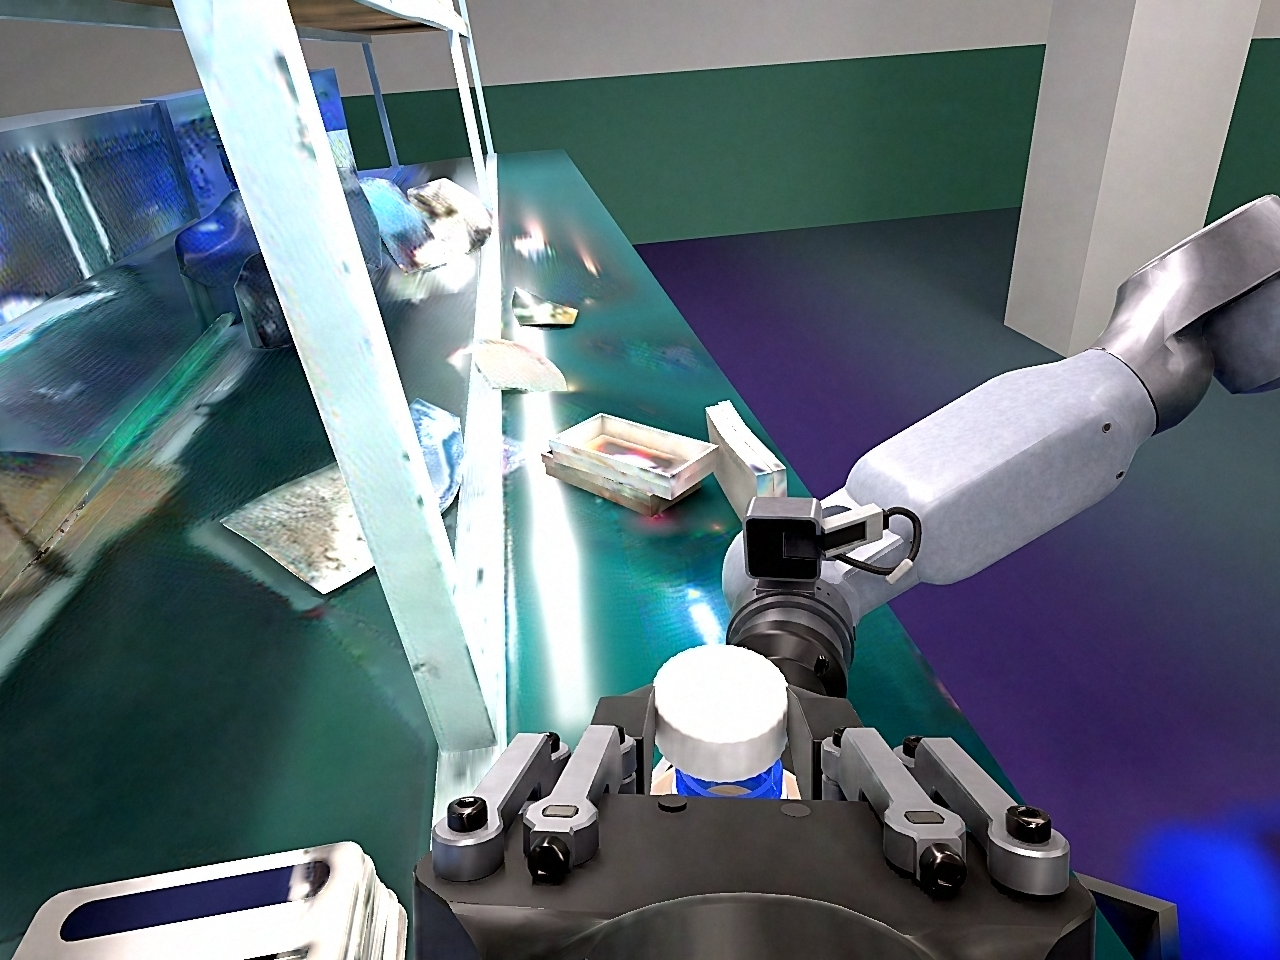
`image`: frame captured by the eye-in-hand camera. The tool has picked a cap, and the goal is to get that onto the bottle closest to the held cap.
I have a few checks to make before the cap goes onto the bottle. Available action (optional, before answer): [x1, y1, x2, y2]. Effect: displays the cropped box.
[600, 610, 880, 890]
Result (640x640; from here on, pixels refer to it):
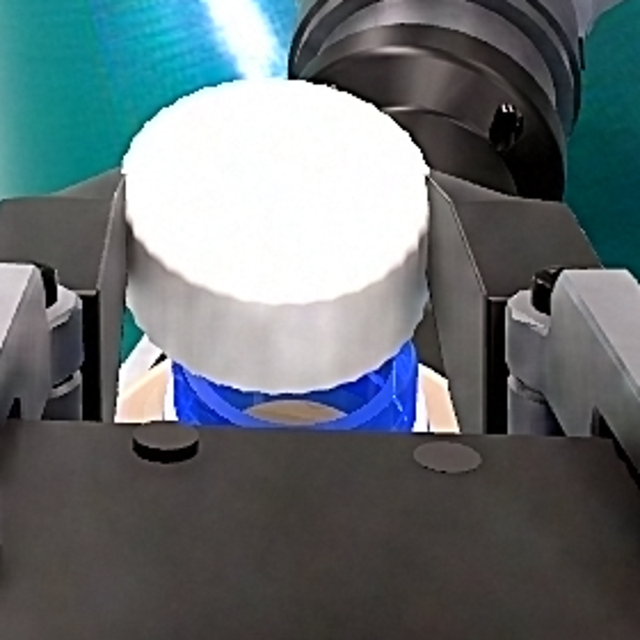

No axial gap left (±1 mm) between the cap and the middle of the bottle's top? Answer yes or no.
no
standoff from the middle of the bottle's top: 21.2 mm
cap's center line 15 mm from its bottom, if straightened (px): [271, 177]
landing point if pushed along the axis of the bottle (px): [276, 396]

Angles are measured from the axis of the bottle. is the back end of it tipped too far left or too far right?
right

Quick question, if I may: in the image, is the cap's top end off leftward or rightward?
It is off 2° rightward.
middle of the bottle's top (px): [294, 343]

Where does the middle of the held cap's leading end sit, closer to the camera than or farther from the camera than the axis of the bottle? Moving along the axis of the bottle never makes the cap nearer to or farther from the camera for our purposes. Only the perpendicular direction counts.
closer

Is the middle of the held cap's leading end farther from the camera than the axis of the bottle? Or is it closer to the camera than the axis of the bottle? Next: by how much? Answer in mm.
closer, 8.6 mm
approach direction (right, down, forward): [0.06, 0.88, 0.47]
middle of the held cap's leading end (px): [273, 272]
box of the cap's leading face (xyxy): [121, 165, 428, 395]
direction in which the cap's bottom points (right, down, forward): [0.04, 0.87, 0.48]
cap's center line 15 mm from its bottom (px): [275, 178]
